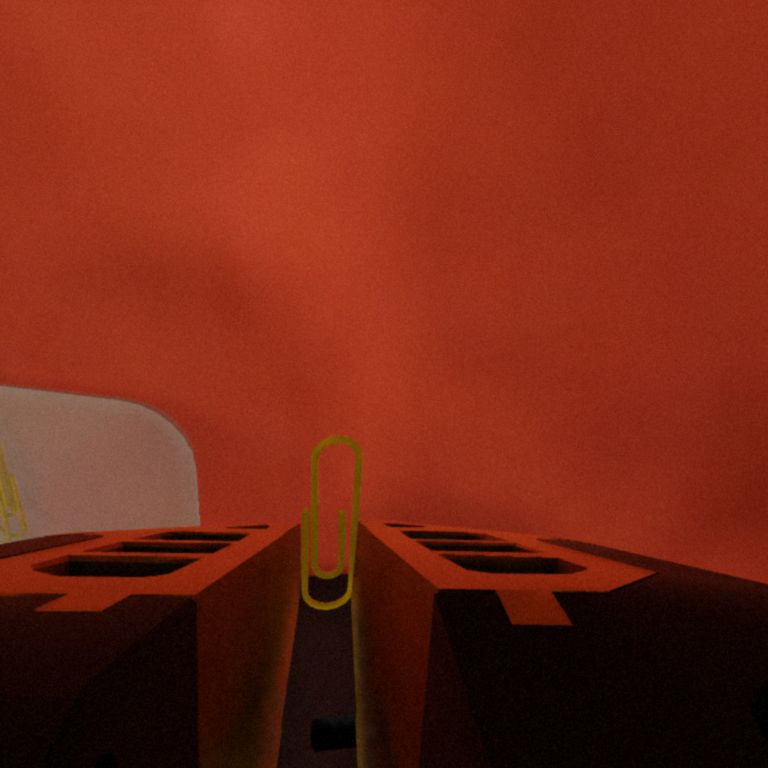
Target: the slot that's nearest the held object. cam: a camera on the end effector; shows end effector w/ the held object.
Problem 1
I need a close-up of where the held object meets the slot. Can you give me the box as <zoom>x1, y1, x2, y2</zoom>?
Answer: <zoom>80, 298, 550, 768</zoom>
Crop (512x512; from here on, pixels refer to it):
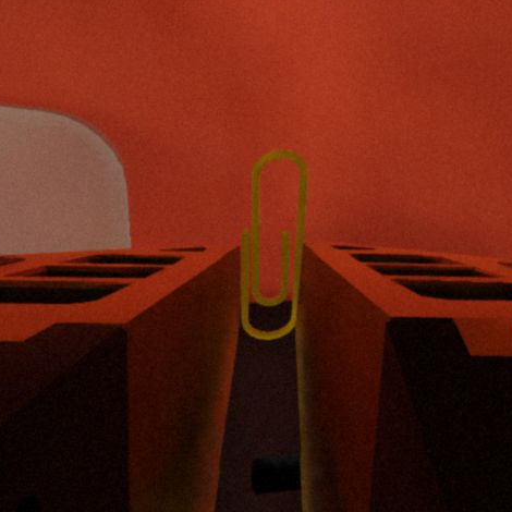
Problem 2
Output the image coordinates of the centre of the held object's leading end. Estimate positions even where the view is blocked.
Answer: (269, 338)
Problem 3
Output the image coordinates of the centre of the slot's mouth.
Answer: (289, 472)
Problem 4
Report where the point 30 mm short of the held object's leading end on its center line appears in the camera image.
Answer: (273, 180)
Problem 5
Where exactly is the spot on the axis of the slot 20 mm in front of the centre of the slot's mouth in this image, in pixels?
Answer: (295, 400)
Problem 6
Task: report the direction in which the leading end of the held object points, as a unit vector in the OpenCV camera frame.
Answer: [-0.06, 0.90, 0.44]
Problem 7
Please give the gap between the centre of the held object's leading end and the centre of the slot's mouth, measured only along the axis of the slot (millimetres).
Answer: 34.4 mm
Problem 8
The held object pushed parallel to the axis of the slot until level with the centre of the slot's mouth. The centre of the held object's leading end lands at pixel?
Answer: (263, 469)
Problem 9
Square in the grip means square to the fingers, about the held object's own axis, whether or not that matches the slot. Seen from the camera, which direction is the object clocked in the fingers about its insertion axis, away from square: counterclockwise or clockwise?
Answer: counterclockwise
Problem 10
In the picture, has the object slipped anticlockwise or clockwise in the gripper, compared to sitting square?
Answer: anticlockwise
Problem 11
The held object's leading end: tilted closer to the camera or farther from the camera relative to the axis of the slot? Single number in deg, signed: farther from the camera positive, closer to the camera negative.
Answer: -1
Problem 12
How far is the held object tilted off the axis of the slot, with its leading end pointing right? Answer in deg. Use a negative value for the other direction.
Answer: 1
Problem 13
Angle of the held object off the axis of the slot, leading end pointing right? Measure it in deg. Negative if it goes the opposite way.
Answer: 1
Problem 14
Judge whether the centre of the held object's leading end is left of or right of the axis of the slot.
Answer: left
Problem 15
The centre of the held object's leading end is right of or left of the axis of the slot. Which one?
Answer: left
